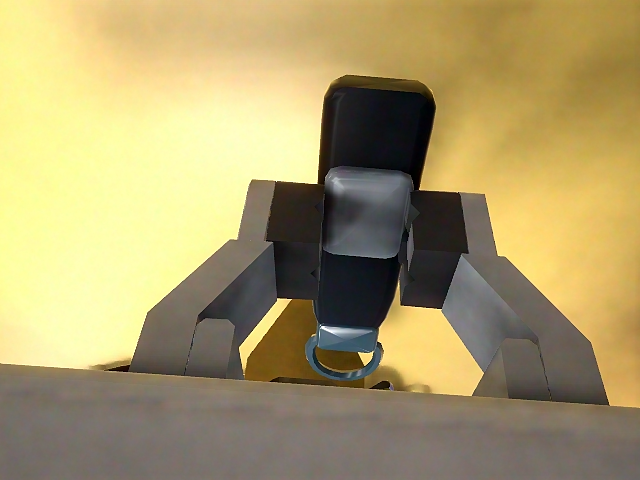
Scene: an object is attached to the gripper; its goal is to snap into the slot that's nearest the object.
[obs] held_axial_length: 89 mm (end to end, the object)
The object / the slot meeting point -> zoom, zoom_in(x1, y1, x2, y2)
zoom_in(170, 140, 460, 430)
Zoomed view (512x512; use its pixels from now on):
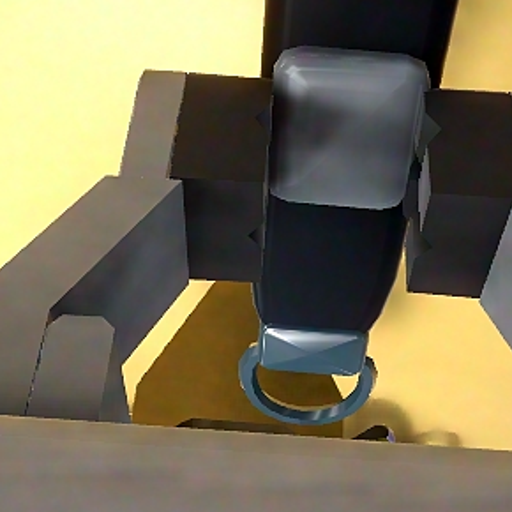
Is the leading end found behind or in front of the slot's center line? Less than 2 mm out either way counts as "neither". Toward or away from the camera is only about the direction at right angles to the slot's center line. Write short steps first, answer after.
Leading end at (300, 420), slot at (235, 443)
Gap along the axis ≈ 6.2 mm
Pushed straight in, it lands at (298, 441)
Its miss has a component of 7.2 px away from the viewer
Scale that way ≈ 5.38 px/mm
Offset = 7.2 / 5.38 = 1.3 mm
Answer: neither
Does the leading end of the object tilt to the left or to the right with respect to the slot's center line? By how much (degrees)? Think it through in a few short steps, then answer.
Leading end at (300, 420)
50 mm back along its center line: (333, 194)
If it were straight, that would be at (329, 197)
The difference has a component of 3.2 px to the right
At about 8.03 px/mm, that's 3.2 / 8.03 = 0.4 mm
Its rear end leans asin(0.4 / 50) = 0° that way
Answer: 0°
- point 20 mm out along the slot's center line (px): (239, 370)
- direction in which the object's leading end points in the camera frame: [-0.05, 0.74, 0.67]
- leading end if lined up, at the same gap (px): (236, 422)
